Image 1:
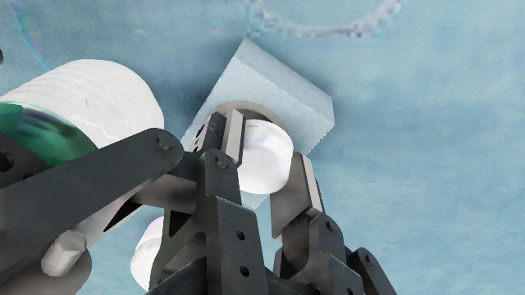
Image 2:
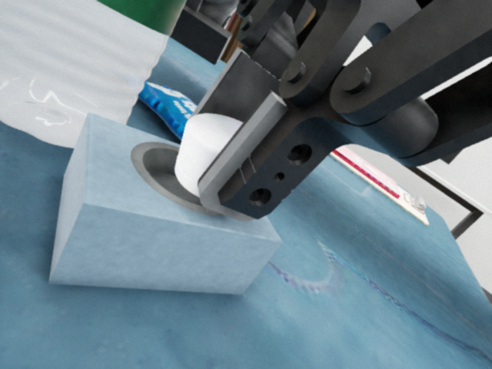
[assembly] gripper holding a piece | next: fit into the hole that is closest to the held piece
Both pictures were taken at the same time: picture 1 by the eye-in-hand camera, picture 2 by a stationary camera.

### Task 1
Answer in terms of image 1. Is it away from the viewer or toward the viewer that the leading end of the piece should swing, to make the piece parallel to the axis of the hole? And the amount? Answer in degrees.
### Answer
12° away

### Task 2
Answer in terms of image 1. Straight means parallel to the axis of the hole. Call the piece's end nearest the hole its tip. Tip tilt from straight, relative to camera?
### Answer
12° toward the camera.

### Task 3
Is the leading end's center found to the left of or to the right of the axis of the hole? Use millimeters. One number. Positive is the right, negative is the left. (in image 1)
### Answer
7.3

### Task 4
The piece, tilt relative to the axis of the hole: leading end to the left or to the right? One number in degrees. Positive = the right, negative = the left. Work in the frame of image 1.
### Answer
1

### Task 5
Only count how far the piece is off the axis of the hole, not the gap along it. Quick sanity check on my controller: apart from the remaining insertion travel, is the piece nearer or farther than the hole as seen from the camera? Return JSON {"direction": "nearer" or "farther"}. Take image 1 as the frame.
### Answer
{"direction": "nearer"}

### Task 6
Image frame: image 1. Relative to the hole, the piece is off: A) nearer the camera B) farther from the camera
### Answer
A
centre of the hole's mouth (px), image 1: (245, 141)
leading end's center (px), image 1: (260, 142)
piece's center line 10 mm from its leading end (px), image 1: (256, 158)
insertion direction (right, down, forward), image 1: [0.12, -0.55, 0.83]
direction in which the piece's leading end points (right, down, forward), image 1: [0.18, -0.71, 0.69]
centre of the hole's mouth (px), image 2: (188, 175)
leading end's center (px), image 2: (214, 178)
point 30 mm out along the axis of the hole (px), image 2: (228, 105)
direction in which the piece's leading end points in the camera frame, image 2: [-0.37, 0.77, 0.52]
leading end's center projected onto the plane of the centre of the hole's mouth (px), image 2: (208, 188)
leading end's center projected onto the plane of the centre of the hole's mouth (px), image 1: (262, 137)

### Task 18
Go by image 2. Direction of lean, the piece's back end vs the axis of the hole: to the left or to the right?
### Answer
left

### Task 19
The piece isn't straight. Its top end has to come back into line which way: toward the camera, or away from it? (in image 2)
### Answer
away

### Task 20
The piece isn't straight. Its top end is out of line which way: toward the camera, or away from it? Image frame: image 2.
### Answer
toward
